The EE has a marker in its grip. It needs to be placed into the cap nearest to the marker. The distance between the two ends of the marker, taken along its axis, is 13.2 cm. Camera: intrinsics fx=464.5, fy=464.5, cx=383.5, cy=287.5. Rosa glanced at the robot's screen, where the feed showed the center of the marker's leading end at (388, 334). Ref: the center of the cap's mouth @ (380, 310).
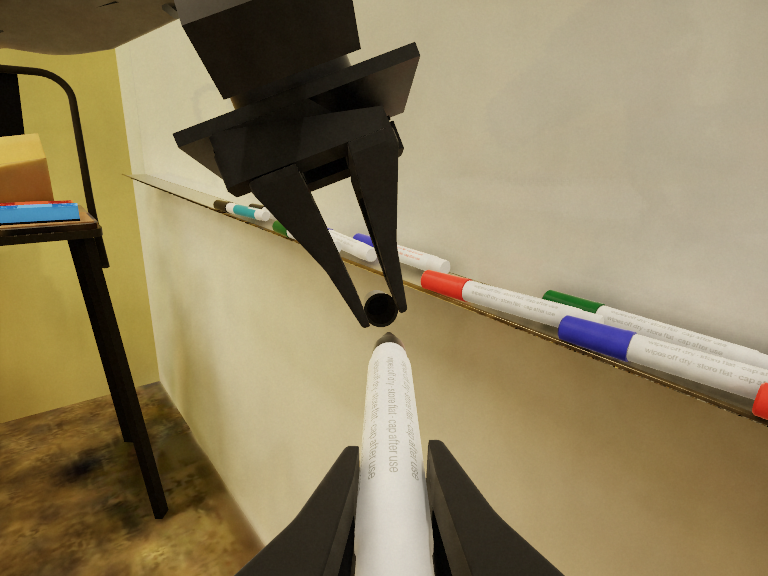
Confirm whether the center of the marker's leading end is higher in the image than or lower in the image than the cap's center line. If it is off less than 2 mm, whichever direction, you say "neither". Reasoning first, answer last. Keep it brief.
Leading end at (388, 334), cap at (380, 310)
Gap along the axis ≈ 35.2 mm
Pushed straight in, it lands at (382, 323)
Its miss has a component of 13.3 px toward the bottom of the picture
Scale that way ≈ 1.93 px/mm
Offset = 13.3 / 1.93 = 6.9 mm
Answer: Lower

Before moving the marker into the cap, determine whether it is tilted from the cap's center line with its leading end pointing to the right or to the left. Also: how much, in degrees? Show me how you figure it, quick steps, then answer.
Leading end at (388, 334)
50 mm back along its center line: (389, 386)
If it were straight, that would be at (402, 358)
The difference has a component of 11.6 px to the left
At about 2.97 px/mm, that's 11.6 / 2.97 = 3.9 mm
Its back end leans asin(3.9 / 50) = 4° that way, so its leading end points to the right
Answer: Right, 4°

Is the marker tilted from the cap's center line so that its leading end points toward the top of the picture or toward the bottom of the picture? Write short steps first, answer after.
Leading end at (388, 334)
50 mm back along its center line: (389, 386)
If it were straight, that would be at (402, 358)
The difference has a component of 29.0 px toward the bottom of the picture
At about 2.95 px/mm, that's 29.0 / 2.95 = 9.8 mm
Its back end leans asin(9.8 / 50) = 11° that way, so its leading end points toward the top of the picture
Answer: Up

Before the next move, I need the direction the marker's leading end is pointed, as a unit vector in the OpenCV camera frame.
[0.00, -0.26, 0.97]

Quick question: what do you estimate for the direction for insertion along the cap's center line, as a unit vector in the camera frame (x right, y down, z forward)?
[-0.08, -0.06, 1.00]
